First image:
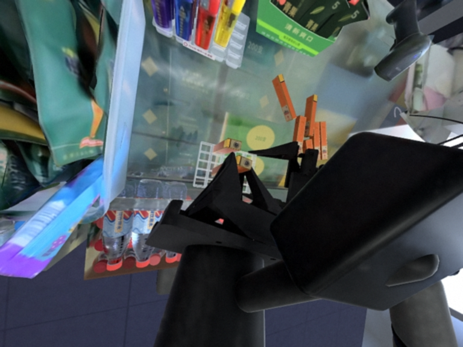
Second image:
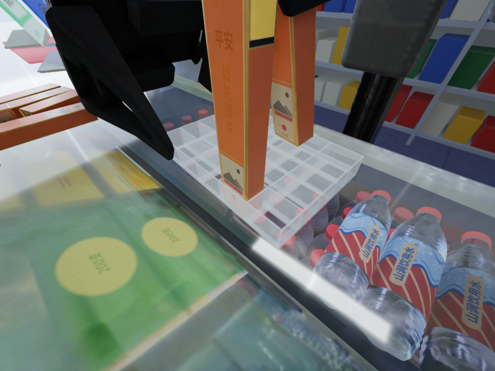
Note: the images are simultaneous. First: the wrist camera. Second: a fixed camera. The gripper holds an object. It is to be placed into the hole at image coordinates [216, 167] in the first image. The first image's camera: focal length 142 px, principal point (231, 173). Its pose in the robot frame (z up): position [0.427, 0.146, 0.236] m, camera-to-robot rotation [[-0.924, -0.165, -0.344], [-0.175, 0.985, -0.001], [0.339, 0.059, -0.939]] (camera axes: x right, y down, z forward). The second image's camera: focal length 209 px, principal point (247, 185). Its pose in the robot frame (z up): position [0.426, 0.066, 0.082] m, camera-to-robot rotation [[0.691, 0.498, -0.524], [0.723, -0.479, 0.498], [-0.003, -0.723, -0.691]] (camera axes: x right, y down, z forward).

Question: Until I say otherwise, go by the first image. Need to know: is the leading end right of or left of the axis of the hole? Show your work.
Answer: Leading end at (217, 173), hole at (216, 167)
Gap along the axis ≈ 10.1 mm
Pushed straight in, it lands at (215, 173)
Its miss has a component of 0.7 px left
Scale that way ≈ 0.61 px/mm
Offset = 0.7 / 0.61 = 1.1 mm
Answer: Left
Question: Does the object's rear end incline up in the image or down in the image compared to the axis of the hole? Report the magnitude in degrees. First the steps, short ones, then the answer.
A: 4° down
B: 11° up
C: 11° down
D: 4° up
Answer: Leading end at (217, 173)
50 mm back along its center line: (231, 167)
If it were straight, that would be at (227, 175)
The difference has a component of 8.0 px up in the image
At about 0.83 px/mm, that's 8.0 / 0.83 = 9.6 mm
Its rear end leans asin(9.6 / 50) = 11° that way, so its leading end points down in the image
Answer: B
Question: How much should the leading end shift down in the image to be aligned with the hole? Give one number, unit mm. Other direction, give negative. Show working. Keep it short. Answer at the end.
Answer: Leading end at (217, 173), hole at (216, 167)
Gap along the axis ≈ 10.1 mm
Pushed straight in, it lands at (215, 173)
Its miss has a component of 5.7 px down in the image
Scale that way ≈ 0.63 px/mm
Offset = 5.7 / 0.63 = 9.0 mm
Answer: -9.0
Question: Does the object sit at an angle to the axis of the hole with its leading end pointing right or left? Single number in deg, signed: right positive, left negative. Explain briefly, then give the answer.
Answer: Leading end at (217, 173)
50 mm back along its center line: (231, 167)
If it were straight, that would be at (227, 175)
The difference has a component of 4.7 px right
At about 0.78 px/mm, that's 4.7 / 0.78 = 6.0 mm
Its rear end leans asin(6.0 / 50) = 7° that way, so its leading end points left
Answer: -7
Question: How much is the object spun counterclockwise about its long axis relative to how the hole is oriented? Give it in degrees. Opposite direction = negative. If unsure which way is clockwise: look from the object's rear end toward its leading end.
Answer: -9
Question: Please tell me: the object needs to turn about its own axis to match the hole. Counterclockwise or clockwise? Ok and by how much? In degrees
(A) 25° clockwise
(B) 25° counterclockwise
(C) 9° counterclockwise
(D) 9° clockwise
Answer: C
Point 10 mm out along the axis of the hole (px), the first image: (217, 167)
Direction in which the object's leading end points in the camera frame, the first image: [-0.44, 0.14, 0.89]
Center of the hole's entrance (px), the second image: (281, 159)
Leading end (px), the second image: (293, 135)
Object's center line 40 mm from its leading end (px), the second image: (288, 50)
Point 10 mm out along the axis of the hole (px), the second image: (283, 142)
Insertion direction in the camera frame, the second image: [0.00, 0.72, 0.69]
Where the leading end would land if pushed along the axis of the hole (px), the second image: (290, 151)
